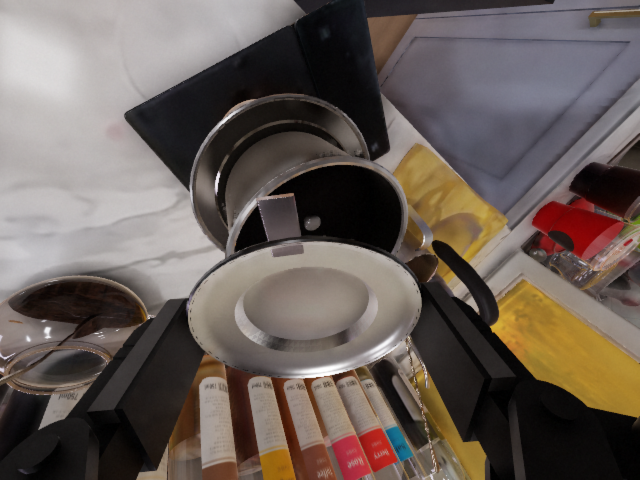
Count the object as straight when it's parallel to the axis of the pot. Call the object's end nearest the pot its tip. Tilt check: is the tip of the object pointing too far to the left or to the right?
right
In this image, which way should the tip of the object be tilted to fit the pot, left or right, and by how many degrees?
Left, 17 degrees
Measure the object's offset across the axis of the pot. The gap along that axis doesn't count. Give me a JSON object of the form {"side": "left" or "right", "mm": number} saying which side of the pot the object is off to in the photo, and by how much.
{"side": "left", "mm": 15.1}
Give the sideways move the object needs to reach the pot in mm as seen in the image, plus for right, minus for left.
+15.1 mm
